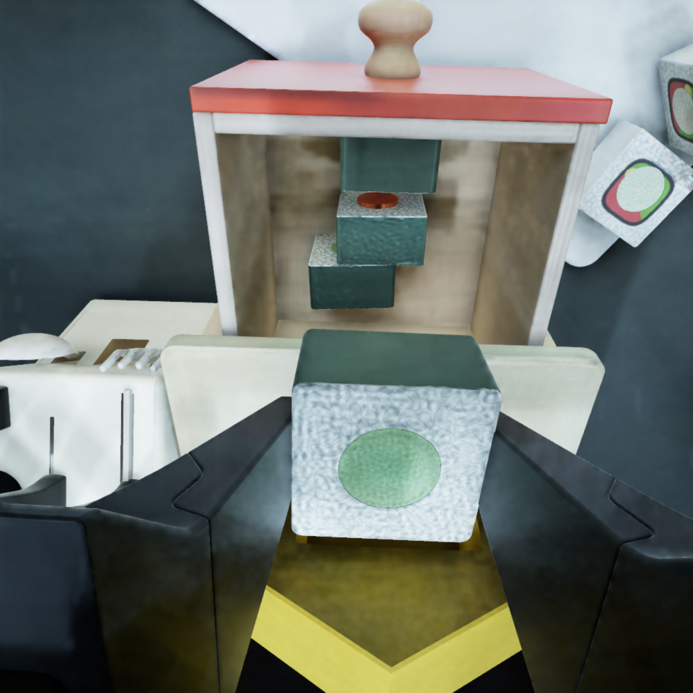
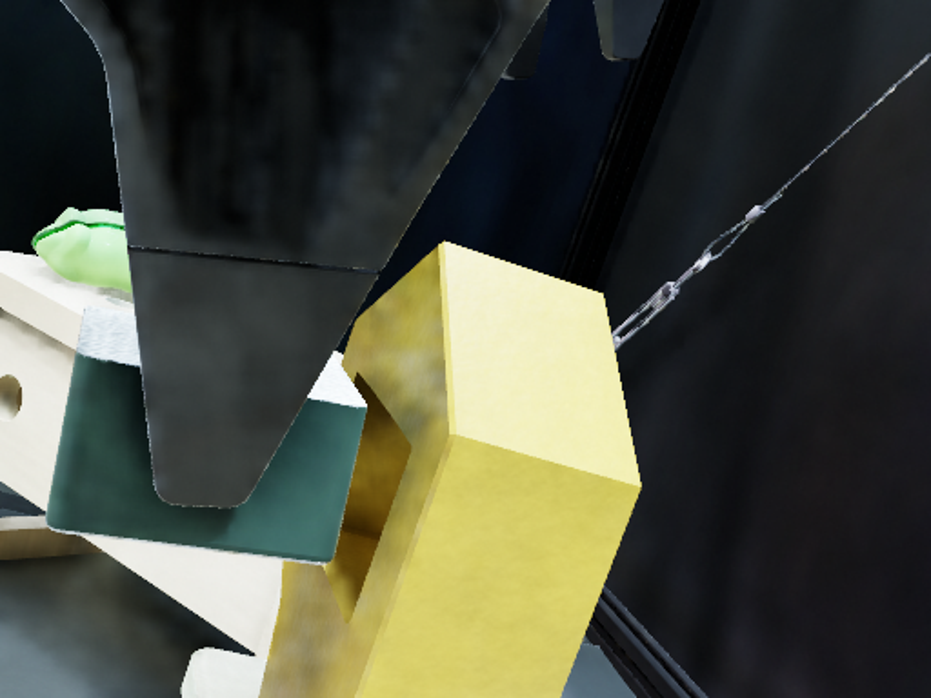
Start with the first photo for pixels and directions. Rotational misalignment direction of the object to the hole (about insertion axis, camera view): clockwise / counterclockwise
counterclockwise

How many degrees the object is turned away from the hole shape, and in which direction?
1.7° counterclockwise

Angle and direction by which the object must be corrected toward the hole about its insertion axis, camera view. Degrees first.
1.7° clockwise

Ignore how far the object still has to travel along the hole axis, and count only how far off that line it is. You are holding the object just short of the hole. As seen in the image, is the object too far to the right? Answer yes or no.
No

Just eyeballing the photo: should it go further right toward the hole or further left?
It should go further right.

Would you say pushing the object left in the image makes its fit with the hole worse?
Yes

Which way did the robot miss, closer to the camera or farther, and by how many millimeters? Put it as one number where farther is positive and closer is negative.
-5 mm

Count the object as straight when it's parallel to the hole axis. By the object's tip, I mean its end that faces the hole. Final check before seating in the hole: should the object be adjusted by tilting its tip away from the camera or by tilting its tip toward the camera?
It should be adjusted by tilting its tip 6.6° away from the camera.

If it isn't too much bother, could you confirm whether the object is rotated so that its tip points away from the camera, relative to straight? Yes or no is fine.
No
